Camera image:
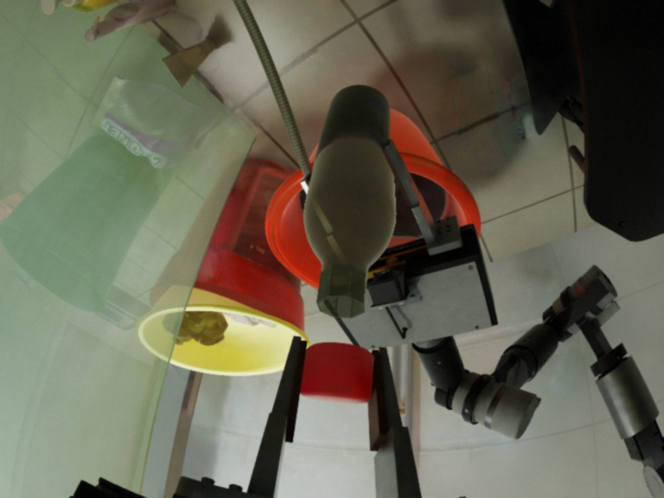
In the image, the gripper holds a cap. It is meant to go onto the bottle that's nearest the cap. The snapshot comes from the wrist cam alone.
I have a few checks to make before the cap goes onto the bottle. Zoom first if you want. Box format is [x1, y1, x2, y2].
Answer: [210, 250, 420, 460]
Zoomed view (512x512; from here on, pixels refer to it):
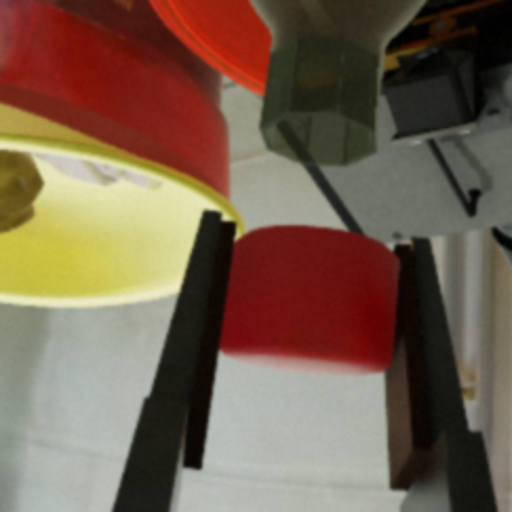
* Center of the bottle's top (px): (318,141)
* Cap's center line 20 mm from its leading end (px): (304,351)
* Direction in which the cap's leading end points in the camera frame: [0.11, -0.83, 0.55]
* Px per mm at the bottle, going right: 4.7
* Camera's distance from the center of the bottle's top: 16.3 cm
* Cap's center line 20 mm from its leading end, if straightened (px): (307,349)
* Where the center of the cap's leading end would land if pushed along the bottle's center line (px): (327,125)
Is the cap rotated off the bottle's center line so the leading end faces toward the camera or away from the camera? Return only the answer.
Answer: Toward
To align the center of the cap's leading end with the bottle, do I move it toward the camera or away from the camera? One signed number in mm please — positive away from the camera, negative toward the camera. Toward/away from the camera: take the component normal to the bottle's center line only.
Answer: 7.3
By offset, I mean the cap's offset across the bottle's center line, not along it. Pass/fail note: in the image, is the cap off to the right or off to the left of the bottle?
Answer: Off to the right
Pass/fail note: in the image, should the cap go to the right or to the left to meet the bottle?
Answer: To the left
